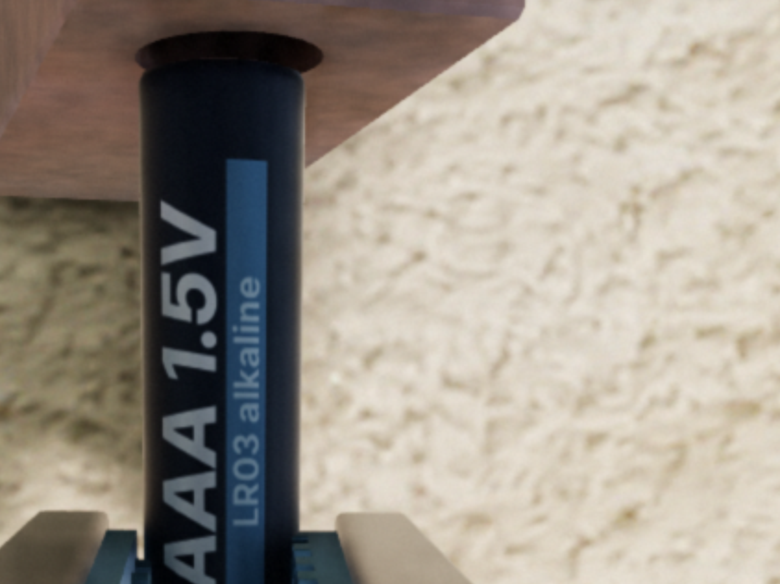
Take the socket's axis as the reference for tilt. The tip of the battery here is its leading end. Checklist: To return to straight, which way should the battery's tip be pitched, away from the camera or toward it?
The tip should be pitched 3° away from the camera.
